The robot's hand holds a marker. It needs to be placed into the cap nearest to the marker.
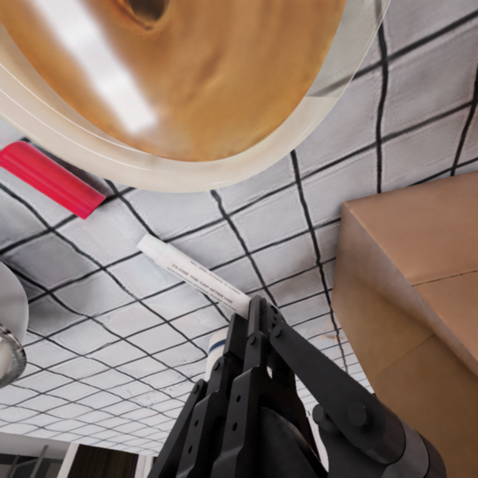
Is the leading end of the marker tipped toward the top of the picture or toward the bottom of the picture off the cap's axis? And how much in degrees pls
Down, 1°
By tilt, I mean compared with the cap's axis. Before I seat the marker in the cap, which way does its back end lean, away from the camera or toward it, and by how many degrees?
Toward the camera, by 14 degrees.
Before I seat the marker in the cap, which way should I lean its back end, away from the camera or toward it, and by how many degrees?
Away from the camera, by 14 degrees.
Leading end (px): (141, 239)
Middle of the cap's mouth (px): (95, 208)
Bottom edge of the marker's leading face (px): (135, 247)
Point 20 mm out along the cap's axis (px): (129, 231)
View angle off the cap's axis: 89°
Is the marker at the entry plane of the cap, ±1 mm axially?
No
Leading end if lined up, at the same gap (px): (143, 240)
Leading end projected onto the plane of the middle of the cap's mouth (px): (95, 209)
